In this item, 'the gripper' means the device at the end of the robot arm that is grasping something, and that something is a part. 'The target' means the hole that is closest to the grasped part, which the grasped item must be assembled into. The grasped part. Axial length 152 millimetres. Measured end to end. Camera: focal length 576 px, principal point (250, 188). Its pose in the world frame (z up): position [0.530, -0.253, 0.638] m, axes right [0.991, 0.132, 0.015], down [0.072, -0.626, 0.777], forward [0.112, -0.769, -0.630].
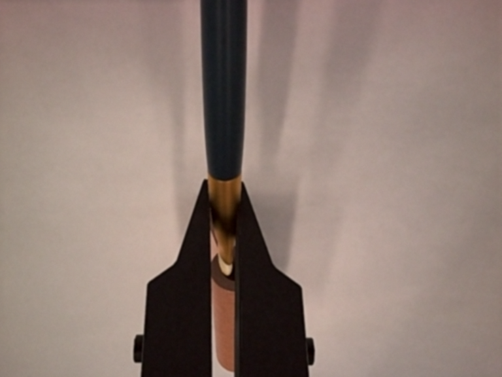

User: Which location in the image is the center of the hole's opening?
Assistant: (236, 268)
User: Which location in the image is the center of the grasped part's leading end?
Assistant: (225, 271)
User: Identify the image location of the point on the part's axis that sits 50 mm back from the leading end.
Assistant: (224, 149)
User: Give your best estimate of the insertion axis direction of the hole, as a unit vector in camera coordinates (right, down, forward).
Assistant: [-0.02, 0.63, 0.78]
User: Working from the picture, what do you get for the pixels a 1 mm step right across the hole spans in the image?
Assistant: 3.5
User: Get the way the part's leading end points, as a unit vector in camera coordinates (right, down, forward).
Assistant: [-0.03, 0.61, 0.79]
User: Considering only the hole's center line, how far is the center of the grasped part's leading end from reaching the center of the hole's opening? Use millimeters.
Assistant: 5 mm
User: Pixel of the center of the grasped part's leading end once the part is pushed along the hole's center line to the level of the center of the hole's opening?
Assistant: (225, 281)
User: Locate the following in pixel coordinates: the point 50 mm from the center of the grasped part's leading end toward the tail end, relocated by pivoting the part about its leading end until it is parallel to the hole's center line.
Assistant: (220, 146)
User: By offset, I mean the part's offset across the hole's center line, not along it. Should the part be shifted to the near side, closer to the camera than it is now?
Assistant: No
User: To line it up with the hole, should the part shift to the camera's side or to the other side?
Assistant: the other side
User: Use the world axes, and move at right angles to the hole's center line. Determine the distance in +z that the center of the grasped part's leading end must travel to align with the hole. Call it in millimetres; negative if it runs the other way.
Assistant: -4
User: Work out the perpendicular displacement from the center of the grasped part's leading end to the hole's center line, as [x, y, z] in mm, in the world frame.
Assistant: [3.1, 0.4, -4.2]
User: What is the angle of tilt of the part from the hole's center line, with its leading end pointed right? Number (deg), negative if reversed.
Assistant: -1
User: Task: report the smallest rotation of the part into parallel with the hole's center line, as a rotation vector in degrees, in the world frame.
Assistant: [-1, 0, 1]
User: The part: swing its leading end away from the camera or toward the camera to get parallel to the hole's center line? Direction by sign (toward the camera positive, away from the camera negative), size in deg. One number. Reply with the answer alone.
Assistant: 1
